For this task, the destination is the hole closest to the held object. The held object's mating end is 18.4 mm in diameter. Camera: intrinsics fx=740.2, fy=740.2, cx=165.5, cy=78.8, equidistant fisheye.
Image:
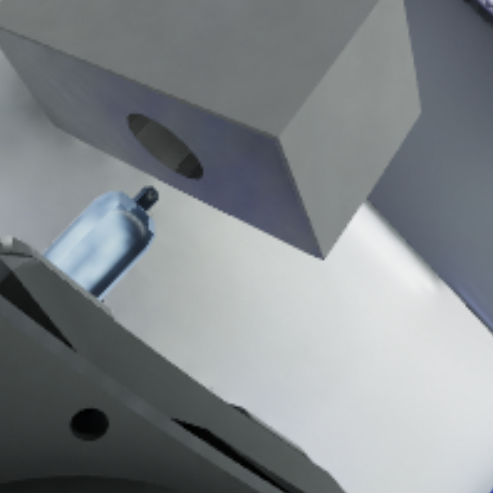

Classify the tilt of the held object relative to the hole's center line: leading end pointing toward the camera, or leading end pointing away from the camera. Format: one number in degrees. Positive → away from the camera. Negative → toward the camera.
-13
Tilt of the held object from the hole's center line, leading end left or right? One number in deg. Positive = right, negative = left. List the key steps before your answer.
Leading end at [155, 189]
20 mm back along its center line: [99, 247]
If it were straight, that would be at [104, 250]
The difference has a component of 5.1 px left
At about 4.1 px/mm, that's 5.1 / 4.1 = 1.2 mm
Its back end leans asin(1.2 / 20) = 3° that way, so its leading end points right
=> 3
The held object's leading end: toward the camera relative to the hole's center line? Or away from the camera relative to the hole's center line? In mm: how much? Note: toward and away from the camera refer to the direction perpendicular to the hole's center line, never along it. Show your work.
Leading end at [155, 189], hole at [164, 147]
Gap along the axis ≈ 9.2 mm
Pushed straight in, it lands at [177, 162]
Its miss has a component of 3.0 px away from the camera
Scale that way ≈ 1.25 px/mm
Offset = 3.0 / 1.25 = 2.4 mm
=> away, 2.4 mm
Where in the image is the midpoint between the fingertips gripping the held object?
[14, 343]
